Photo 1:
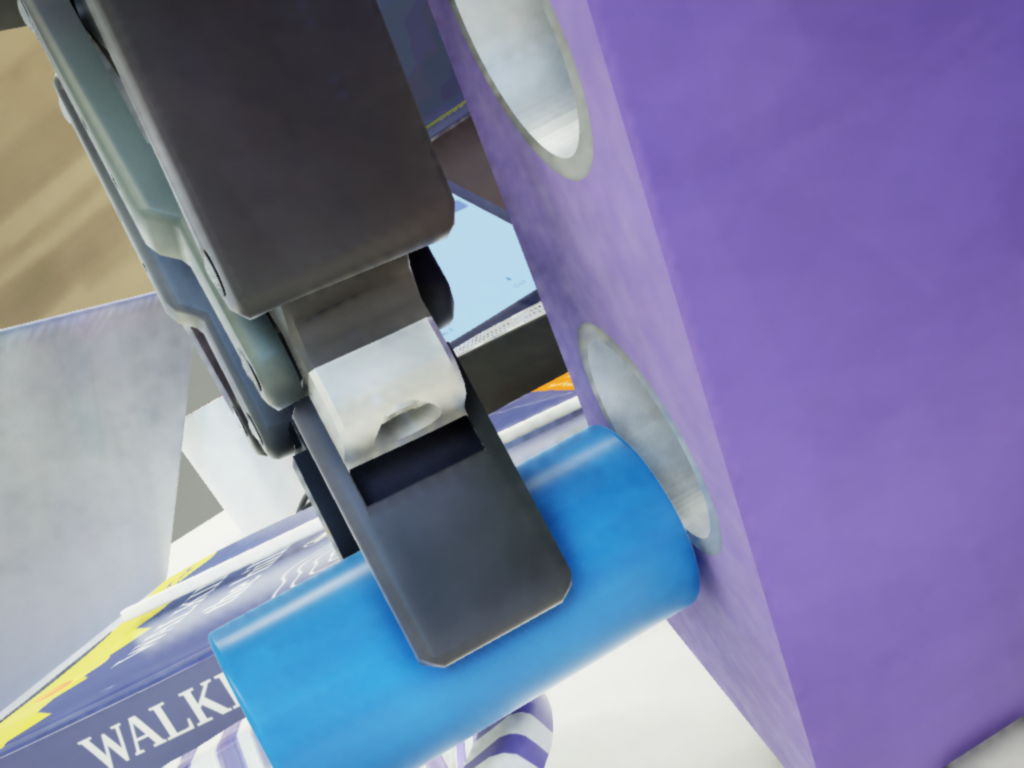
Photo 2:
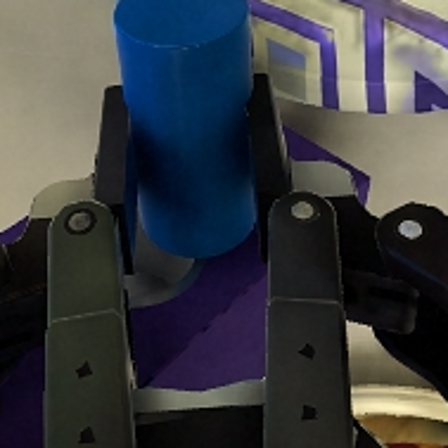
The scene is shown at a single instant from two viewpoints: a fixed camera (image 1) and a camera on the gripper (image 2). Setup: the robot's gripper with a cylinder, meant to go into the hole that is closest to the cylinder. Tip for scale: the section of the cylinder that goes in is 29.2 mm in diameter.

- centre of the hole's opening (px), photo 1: (646, 439)
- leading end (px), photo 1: (641, 512)
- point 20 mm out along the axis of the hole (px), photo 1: (515, 514)
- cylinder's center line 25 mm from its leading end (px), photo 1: (491, 599)
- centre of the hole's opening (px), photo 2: (134, 244)
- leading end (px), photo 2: (199, 212)
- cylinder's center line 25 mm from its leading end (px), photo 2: (191, 134)
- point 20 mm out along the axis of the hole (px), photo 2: (135, 182)
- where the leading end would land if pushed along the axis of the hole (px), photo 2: (198, 219)
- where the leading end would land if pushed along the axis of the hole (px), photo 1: (656, 503)
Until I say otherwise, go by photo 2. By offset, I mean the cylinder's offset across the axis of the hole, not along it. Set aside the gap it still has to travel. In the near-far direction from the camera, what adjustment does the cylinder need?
Move it nearer the camera.
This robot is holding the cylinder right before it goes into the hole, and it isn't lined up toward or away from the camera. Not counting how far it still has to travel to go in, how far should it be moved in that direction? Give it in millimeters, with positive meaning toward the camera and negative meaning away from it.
+8.4 mm
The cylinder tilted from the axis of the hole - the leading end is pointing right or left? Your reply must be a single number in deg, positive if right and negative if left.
7
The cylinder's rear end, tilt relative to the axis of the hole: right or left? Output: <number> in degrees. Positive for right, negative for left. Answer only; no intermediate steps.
-7
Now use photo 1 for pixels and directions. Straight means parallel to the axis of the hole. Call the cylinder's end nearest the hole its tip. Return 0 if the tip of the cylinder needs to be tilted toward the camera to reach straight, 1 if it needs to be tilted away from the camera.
0
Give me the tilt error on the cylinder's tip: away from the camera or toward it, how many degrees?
Away from the camera, 7°
